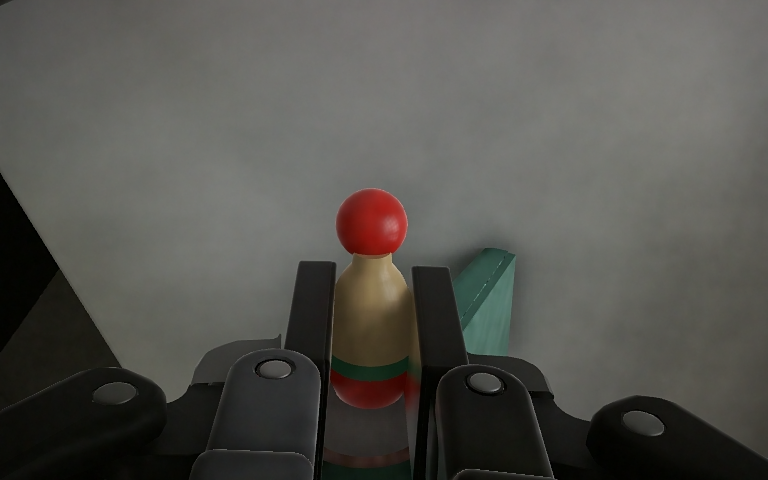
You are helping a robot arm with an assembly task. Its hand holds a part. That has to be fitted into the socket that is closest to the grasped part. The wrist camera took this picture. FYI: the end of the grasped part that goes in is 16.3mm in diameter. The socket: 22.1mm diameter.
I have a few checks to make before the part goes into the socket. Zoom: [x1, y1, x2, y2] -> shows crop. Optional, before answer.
[120, 80, 520, 480]
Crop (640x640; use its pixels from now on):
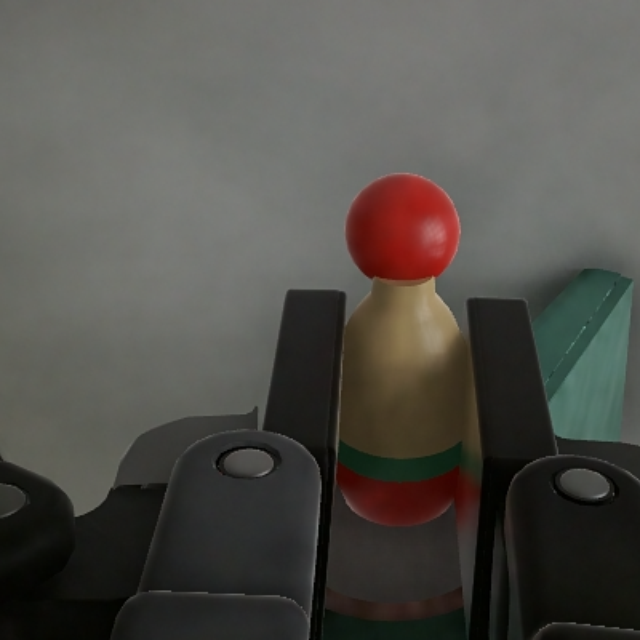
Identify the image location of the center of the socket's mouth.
(394, 532)
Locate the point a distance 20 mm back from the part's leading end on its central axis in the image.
(402, 345)
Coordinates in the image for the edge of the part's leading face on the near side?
(399, 533)
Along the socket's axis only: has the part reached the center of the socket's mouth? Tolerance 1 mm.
yes
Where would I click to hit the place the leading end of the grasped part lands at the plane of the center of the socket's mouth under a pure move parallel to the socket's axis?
(398, 497)
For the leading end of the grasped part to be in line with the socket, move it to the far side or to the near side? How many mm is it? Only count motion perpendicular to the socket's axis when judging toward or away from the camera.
6 mm to the near side
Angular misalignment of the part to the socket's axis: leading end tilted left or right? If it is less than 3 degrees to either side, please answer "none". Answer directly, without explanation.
none
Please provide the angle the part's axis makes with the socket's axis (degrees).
1
